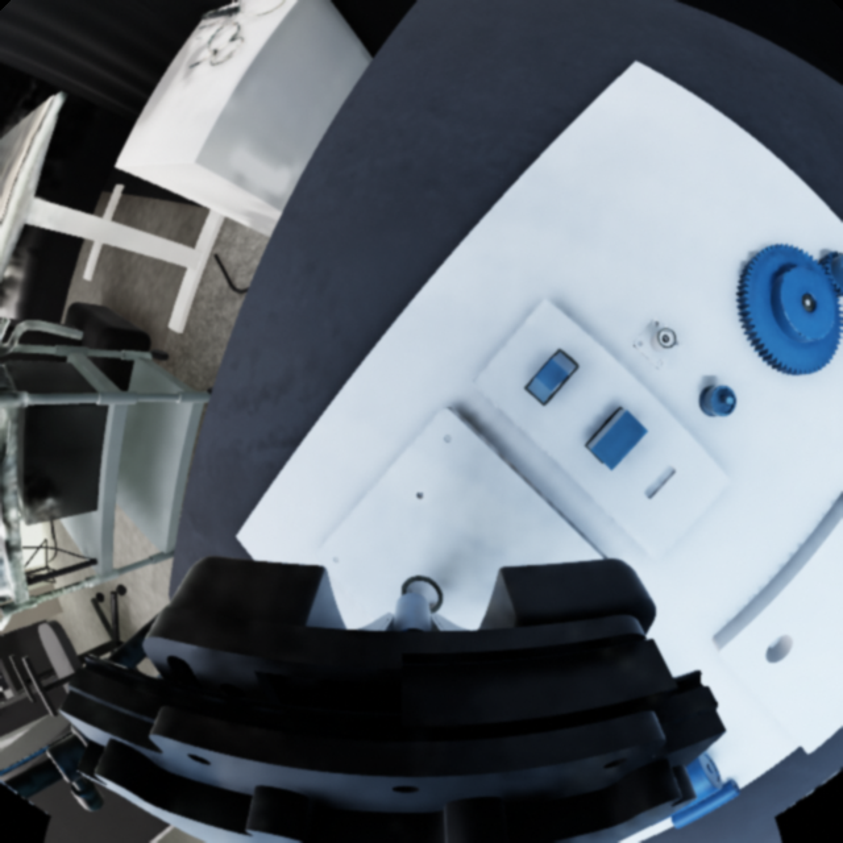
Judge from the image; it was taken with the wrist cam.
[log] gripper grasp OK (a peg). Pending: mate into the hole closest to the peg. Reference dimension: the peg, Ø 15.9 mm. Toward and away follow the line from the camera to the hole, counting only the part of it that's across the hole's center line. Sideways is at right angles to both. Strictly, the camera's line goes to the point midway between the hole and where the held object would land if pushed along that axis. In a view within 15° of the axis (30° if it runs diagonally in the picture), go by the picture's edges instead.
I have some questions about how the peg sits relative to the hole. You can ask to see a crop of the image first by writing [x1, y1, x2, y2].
[350, 540, 490, 680]
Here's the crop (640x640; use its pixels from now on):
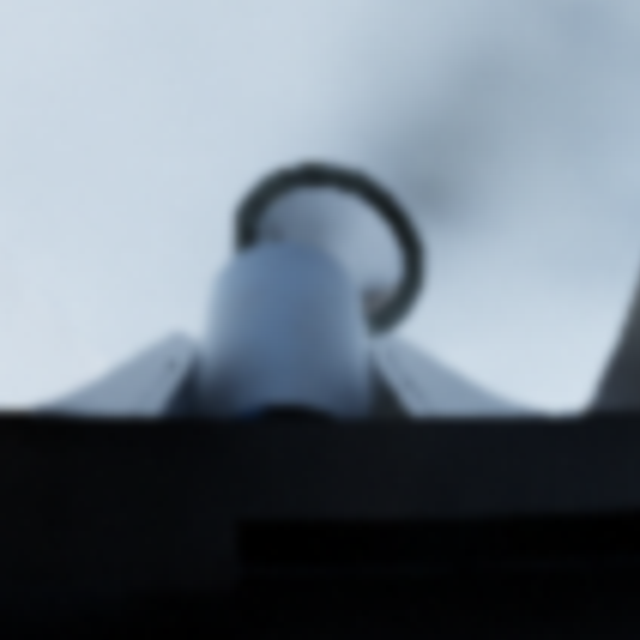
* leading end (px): (284, 311)
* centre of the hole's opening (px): (327, 256)
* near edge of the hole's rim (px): (367, 202)
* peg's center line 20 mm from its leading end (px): (283, 375)
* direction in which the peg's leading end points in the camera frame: [-0.02, 0.15, 0.99]
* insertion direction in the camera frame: [0.32, -0.05, 0.95]
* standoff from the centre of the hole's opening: 14.1 mm
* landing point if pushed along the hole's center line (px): (328, 253)
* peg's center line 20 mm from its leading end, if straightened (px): (210, 406)
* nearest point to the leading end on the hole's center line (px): (282, 314)

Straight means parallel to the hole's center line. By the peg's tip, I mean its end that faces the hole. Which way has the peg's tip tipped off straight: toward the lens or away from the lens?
Away from the lens, by 21°.

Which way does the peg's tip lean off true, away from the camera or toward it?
Away

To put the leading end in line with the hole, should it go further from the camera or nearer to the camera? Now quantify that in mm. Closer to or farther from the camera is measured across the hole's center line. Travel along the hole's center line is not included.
0.4 mm further

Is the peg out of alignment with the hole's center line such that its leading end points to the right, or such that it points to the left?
left

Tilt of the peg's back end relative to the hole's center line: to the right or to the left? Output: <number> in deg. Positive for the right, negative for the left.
10
